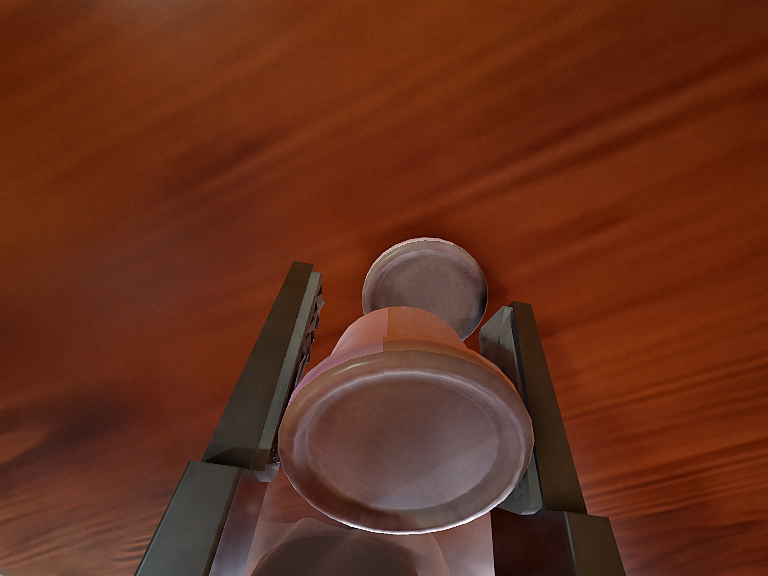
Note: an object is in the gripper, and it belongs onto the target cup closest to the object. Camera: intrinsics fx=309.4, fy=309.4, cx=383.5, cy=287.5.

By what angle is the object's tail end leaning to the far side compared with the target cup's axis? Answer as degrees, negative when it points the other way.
0
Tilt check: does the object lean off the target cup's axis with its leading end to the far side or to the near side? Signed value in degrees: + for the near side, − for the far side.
0
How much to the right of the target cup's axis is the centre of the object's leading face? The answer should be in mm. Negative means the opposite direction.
-9
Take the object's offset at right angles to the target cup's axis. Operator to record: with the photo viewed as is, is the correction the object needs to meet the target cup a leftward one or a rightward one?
Rightward
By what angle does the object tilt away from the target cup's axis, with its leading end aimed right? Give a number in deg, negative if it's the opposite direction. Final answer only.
-1
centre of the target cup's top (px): (424, 303)
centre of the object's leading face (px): (399, 361)
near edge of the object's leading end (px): (390, 304)
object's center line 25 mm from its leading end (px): (404, 456)
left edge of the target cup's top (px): (362, 310)
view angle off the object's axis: 37°
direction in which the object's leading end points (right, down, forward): [0.01, -0.40, 0.92]
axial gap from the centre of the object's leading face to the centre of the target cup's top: 30 mm
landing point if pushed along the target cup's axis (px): (396, 303)
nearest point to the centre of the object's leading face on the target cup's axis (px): (437, 360)
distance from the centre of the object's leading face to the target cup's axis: 9 mm
